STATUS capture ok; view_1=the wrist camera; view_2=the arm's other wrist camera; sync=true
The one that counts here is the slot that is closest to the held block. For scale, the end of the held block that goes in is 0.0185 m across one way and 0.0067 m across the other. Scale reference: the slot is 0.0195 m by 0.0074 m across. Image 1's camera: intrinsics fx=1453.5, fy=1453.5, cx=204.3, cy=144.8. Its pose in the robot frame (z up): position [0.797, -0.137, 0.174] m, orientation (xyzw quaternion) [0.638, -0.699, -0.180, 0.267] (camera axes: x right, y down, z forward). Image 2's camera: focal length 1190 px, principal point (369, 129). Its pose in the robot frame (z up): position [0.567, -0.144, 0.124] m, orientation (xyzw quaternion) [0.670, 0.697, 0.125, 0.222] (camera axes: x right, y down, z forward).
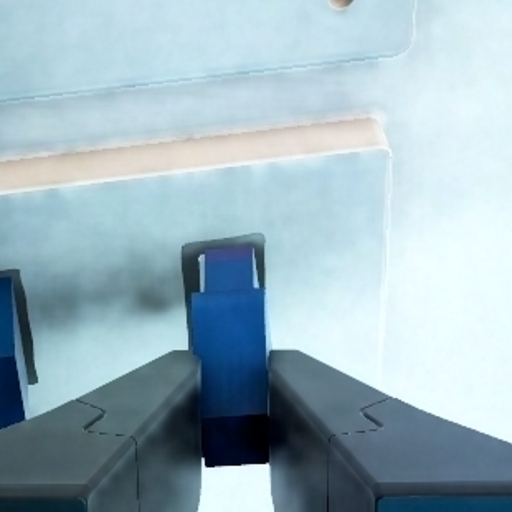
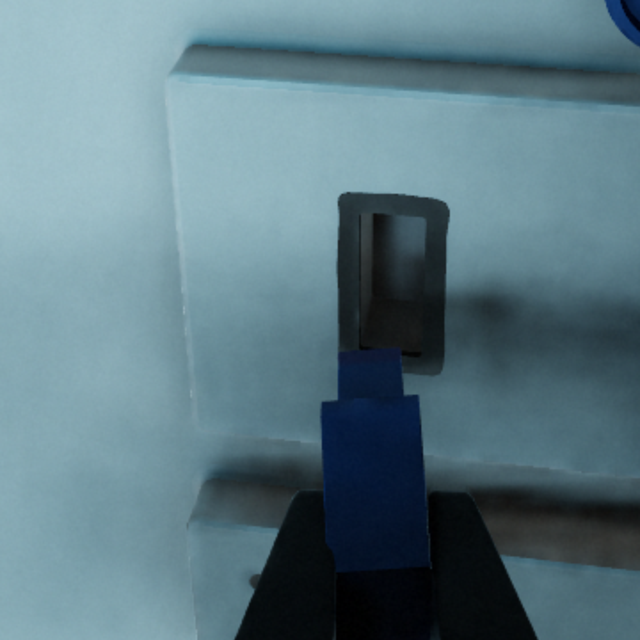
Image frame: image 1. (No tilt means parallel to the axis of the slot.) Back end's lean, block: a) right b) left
b
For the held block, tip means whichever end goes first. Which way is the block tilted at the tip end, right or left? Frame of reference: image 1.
Right
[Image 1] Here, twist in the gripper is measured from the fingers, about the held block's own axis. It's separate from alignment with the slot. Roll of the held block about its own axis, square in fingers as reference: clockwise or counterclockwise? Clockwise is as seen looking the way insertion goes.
counterclockwise
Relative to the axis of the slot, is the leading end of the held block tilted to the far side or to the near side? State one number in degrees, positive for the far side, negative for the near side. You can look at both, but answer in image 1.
-0.4
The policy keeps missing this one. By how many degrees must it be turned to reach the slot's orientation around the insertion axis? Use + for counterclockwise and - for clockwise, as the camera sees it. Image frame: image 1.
-4.7°
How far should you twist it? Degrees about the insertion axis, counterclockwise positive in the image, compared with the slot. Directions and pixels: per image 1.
-4.7
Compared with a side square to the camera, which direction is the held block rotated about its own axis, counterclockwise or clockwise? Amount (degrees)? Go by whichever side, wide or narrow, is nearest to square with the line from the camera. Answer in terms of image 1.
counterclockwise, 6.3°
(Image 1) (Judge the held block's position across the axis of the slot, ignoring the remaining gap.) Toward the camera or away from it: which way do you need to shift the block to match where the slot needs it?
Away
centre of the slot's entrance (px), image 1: (225, 300)
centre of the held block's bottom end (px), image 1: (236, 295)
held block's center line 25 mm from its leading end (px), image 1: (236, 434)
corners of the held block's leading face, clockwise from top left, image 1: (204, 249), (253, 246), (266, 339), (220, 342)
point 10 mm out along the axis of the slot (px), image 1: (236, 346)
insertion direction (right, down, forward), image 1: [-0.14, -0.59, 0.79]
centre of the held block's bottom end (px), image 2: (375, 417)
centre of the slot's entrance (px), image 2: (391, 287)
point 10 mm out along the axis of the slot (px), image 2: (379, 342)
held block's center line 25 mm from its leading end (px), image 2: (382, 601)
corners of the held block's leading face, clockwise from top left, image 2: (338, 351), (400, 346), (411, 478), (352, 483)
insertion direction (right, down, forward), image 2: [0.14, -0.47, 0.87]
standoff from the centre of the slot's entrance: 10.2 mm
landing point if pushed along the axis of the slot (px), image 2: (388, 357)
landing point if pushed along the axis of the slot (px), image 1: (225, 249)
